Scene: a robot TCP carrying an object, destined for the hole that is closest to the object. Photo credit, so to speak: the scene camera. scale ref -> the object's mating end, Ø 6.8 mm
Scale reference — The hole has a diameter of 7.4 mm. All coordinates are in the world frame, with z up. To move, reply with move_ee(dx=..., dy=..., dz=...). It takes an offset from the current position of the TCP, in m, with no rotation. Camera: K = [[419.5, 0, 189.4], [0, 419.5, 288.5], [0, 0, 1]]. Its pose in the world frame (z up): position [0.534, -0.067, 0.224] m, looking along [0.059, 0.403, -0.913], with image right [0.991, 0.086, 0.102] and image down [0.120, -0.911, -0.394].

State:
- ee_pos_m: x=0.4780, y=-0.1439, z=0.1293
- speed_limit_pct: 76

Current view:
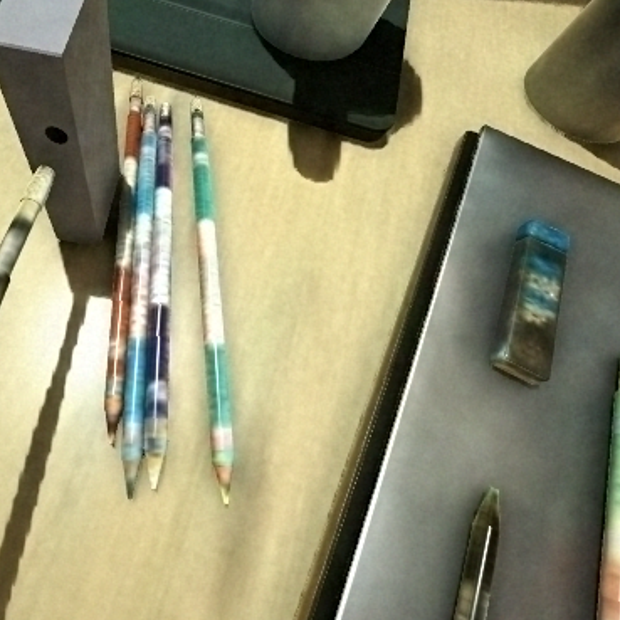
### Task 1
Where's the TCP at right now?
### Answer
x=0.4780, y=-0.1439, z=0.1293
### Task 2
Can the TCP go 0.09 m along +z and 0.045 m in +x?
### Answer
move_ee(dx=0.0450, dy=0.0000, dz=0.0900)
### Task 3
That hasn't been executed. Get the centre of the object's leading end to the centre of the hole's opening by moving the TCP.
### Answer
move_ee(dx=0.0032, dy=0.0071, dz=0.0091)
